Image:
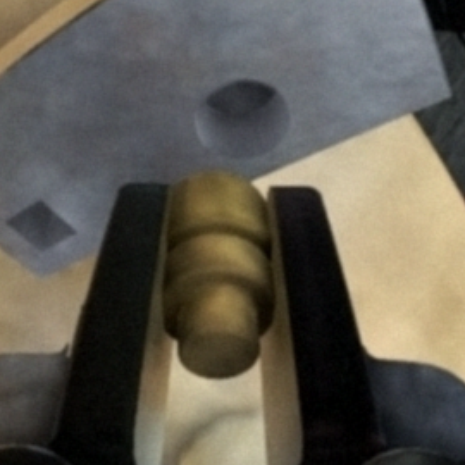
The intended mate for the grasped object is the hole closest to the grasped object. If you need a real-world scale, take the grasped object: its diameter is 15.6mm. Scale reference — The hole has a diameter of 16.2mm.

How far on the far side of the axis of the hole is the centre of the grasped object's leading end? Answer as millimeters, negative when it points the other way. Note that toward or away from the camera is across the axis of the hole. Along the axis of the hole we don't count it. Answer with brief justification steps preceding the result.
Leading end at (213,218), hole at (242,121)
Gap along the axis ≈ 20.9 mm
Pushed straight in, it lands at (210,130)
Its miss has a component of 6.8 px away from the camera
Scale that way ≈ 4.85 px/mm
Offset = 6.8 / 4.85 = 1.4 mm
Answer: +1.4

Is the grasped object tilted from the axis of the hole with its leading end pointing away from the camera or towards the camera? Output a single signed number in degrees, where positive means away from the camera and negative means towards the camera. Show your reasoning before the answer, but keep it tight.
Leading end at (213,218)
20 mm back along its center line: (216,325)
If it were straight, that would be at (218,346)
The difference has a component of 17.5 px towards the camera
At about 4.69 px/mm, that's 17.5 / 4.69 = 3.7 mm
Its back end leans asin(3.7 / 20) = 11° that way, so its leading end points away from the camera
Answer: +11

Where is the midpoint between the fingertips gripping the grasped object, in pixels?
(218,239)

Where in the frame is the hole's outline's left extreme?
(194,125)

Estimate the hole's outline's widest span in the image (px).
95

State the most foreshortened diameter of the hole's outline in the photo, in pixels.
79

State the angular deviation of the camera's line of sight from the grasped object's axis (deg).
35

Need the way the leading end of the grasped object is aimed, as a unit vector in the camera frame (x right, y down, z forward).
[-0.04, -0.62, 0.78]

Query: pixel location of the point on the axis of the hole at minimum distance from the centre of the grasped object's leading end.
(253,208)
